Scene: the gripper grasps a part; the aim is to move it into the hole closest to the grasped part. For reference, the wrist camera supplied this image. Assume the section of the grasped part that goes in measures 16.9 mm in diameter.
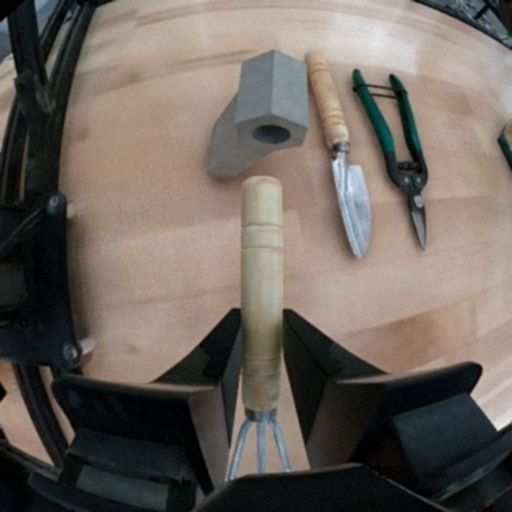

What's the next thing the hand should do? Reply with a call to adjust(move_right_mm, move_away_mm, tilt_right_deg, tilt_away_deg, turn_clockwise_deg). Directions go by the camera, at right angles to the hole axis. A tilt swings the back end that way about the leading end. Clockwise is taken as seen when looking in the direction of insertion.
adjust(3.0, 2.3, -4, 0, 0)

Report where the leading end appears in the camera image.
(261,179)

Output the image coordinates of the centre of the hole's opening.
(271,134)

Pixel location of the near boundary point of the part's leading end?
(261,173)

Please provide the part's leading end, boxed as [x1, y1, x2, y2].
[243, 173, 279, 185]

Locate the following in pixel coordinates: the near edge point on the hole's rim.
(271,124)

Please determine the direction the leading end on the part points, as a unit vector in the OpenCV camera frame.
[0.00, -1.00, 0.05]

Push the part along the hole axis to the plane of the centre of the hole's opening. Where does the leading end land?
(264,132)
